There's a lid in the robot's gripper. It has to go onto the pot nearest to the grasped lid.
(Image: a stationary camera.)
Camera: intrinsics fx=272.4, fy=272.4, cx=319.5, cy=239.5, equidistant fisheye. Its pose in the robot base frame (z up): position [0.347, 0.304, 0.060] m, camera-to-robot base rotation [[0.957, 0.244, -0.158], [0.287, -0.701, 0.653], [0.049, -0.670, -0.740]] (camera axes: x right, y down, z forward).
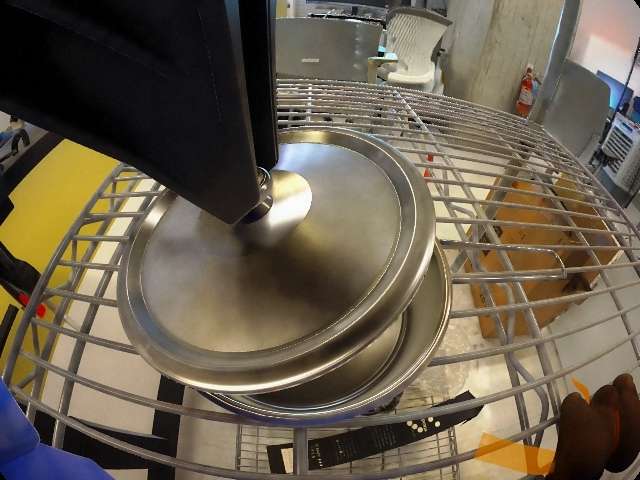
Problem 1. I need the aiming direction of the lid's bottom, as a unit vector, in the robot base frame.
[0.21, 0.09, -0.97]
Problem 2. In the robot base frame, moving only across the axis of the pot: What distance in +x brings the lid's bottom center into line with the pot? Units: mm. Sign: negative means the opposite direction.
+13.6
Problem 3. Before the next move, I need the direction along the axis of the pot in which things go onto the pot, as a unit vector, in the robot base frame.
[0.00, 0.00, -1.00]
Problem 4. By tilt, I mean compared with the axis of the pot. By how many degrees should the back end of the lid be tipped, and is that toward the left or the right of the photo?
13°, toward the right.
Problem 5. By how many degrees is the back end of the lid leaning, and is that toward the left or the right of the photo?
13°, toward the left.
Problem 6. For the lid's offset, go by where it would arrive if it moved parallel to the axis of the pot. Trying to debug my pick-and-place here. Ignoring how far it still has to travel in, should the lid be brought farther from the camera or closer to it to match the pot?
Closer
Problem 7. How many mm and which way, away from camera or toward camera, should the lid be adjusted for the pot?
6.3 mm toward the camera.
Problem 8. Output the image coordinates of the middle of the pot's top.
(299, 252)
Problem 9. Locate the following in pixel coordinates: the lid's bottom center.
(255, 218)
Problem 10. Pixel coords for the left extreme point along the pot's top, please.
(148, 266)
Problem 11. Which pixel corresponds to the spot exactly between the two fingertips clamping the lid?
(258, 188)
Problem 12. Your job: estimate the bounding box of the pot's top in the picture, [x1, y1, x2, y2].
[145, 164, 451, 425]
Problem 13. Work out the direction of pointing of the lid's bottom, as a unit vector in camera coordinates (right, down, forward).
[0.18, 0.64, 0.75]
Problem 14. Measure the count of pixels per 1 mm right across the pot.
3.2
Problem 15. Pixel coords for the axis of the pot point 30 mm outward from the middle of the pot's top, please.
(298, 169)
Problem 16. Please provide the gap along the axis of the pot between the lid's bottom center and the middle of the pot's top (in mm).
9.9 mm
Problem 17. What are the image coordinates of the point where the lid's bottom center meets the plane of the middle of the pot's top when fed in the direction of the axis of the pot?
(259, 240)
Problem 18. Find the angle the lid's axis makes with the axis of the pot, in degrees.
13 deg
